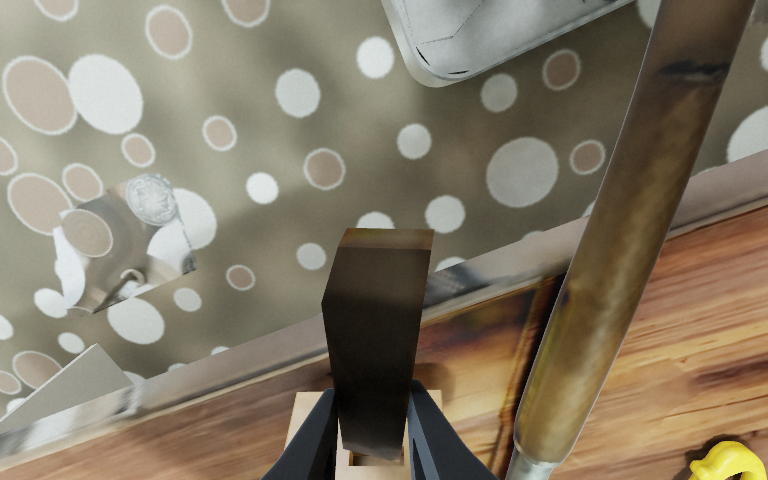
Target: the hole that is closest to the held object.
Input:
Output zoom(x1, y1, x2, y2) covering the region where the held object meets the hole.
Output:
zoom(260, 300, 440, 480)
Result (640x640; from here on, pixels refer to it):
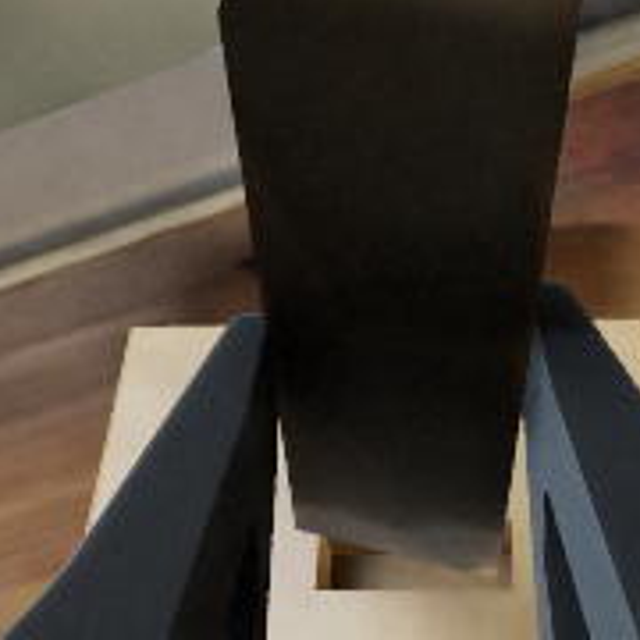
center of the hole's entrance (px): (414, 553)
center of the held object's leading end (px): (401, 523)
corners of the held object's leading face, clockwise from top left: (312, 470), (506, 515), (497, 579), (295, 531)
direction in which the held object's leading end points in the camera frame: [-0.02, 0.78, 0.63]
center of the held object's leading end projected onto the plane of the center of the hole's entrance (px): (416, 585)
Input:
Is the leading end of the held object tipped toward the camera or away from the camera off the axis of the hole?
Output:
away
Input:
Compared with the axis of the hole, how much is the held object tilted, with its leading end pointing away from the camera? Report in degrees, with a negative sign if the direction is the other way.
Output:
2
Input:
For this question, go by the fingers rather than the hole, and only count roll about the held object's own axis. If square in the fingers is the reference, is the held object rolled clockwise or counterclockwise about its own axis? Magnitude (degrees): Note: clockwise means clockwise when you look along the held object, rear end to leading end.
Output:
clockwise, 13 degrees
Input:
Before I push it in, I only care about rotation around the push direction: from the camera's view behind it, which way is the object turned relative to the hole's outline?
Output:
Clockwise
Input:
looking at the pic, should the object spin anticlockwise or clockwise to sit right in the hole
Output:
anticlockwise
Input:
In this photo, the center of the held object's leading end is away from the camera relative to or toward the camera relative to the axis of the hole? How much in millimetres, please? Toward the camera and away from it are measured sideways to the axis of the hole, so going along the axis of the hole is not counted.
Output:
toward, 3.2 mm
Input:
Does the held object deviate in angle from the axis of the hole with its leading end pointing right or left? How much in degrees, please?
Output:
left, 5 degrees
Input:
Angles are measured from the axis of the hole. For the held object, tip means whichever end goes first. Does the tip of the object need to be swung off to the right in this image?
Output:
Yes.
